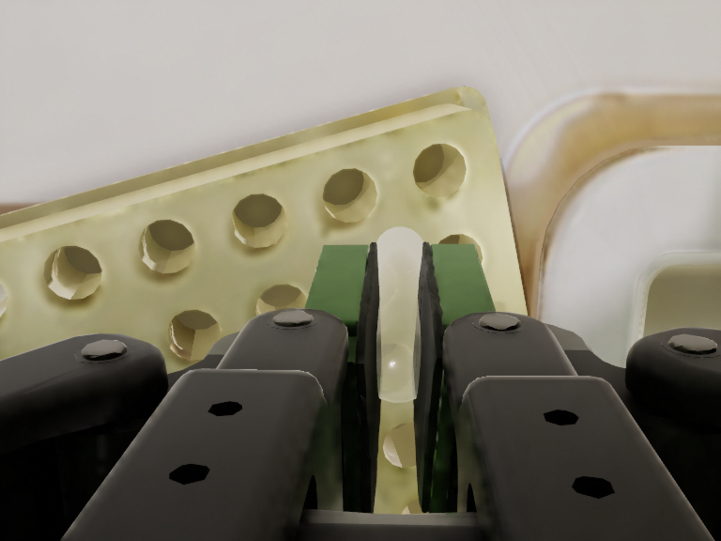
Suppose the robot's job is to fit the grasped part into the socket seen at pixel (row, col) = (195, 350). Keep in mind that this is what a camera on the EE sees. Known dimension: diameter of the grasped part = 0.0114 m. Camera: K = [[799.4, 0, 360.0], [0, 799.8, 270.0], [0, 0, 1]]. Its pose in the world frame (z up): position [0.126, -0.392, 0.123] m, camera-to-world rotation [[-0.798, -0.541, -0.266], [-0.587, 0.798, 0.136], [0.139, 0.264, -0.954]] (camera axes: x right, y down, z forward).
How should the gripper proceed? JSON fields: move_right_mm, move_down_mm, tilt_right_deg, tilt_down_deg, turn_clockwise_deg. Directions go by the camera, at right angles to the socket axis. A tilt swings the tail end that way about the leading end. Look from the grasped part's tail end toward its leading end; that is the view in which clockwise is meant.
{"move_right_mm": -10.8, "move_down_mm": -12.2, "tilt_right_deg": 11, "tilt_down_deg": 0, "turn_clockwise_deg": 0}
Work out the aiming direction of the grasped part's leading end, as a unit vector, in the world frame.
[-0.15, -0.12, -0.98]
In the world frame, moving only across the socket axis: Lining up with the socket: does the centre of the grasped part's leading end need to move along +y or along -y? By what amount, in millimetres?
3.4 mm -y
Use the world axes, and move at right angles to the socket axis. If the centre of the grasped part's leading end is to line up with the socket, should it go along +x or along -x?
+x
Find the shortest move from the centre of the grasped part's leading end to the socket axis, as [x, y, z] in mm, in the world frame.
[16.0, -3.4, 0.0]
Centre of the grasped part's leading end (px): (399, 250)
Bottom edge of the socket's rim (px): (350, 222)
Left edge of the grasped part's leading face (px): (374, 250)
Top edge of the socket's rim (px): (350, 167)
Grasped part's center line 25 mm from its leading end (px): (399, 282)
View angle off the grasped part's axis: 14 deg
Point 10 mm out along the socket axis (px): (356, 203)
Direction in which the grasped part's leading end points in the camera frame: [0.05, -0.27, 0.96]
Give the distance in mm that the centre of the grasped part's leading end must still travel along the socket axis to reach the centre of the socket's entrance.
Can't tell exactly from nearly end-on: probably 0 to 7 mm. A look from the side would settle it.
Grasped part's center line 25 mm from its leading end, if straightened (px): (423, 281)
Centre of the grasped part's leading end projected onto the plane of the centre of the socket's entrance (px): (397, 246)
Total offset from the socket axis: 16.3 mm
